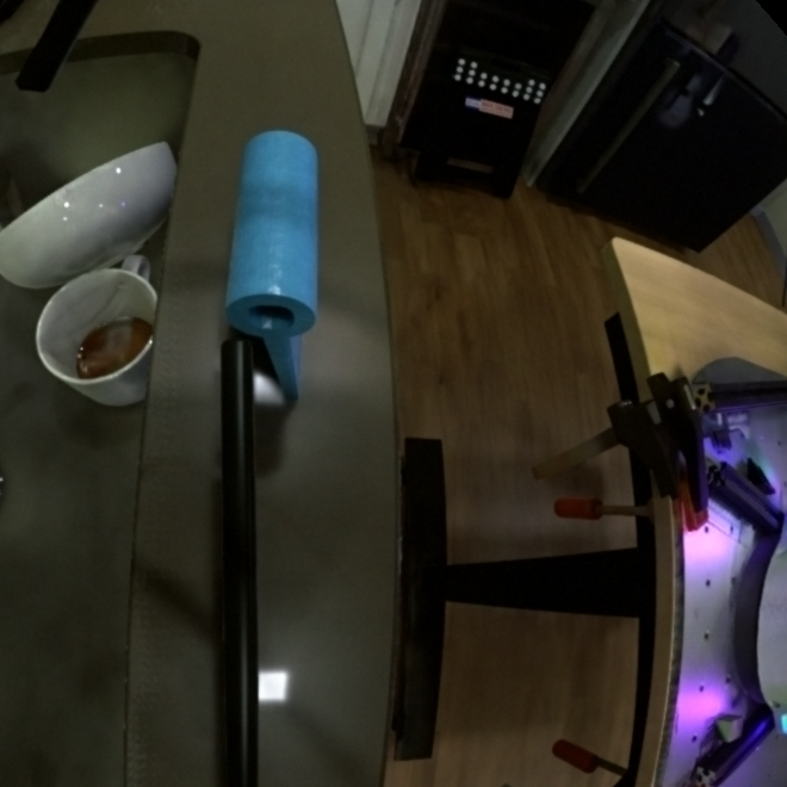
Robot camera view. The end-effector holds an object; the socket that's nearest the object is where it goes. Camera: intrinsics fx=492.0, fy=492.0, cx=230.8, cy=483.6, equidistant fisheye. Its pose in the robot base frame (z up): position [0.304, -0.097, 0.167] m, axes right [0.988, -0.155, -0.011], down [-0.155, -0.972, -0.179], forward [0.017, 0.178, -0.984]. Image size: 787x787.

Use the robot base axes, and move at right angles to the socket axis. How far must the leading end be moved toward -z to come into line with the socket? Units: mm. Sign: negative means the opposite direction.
-1.6
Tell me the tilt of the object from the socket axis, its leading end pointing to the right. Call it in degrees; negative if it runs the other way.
-6
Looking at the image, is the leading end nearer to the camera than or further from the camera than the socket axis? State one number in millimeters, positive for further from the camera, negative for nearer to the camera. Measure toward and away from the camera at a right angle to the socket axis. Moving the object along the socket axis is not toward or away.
1.7
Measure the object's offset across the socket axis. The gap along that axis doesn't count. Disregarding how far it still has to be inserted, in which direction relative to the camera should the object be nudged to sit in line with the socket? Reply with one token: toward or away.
toward
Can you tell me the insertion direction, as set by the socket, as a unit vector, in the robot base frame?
[0.24, 0.97, 0.00]
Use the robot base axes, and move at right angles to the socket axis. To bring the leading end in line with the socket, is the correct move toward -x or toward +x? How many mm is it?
+x, 7.7 mm
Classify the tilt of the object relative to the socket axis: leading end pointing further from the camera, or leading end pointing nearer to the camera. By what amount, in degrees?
0°
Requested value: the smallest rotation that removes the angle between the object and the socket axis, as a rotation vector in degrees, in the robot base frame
[0, 0, -6]
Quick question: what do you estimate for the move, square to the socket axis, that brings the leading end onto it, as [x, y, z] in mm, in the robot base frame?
[7.7, -1.9, 1.6]
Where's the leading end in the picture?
(236, 343)
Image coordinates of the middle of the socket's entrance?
(270, 317)
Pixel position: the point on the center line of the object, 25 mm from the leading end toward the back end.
(238, 439)
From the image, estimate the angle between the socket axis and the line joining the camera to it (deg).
60°
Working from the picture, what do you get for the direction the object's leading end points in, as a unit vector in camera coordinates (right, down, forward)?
[-0.01, -0.98, 0.18]
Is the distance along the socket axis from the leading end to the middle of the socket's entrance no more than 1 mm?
No
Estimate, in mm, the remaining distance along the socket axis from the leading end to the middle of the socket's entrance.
7.1 mm
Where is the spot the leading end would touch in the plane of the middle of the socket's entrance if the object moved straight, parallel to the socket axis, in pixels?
(238, 318)
